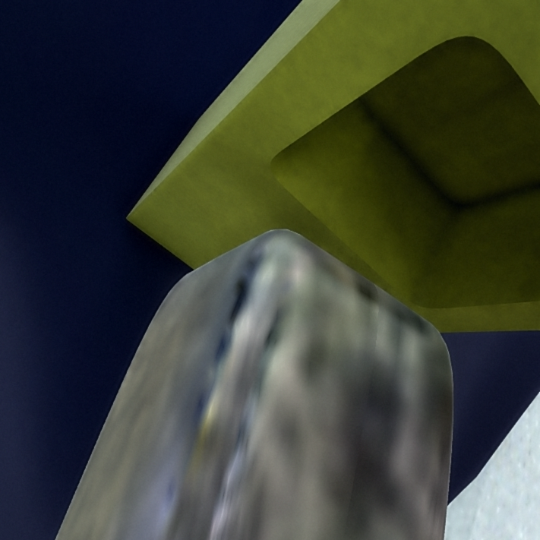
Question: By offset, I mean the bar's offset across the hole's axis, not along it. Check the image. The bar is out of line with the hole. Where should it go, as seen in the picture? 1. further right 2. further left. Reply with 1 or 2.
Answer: 1
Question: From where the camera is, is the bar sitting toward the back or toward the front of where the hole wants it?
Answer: back
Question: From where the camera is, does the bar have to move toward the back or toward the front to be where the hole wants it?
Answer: front
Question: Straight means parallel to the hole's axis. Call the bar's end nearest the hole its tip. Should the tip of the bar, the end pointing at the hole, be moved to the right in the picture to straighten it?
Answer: Yes
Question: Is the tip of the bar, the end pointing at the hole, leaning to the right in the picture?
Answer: No
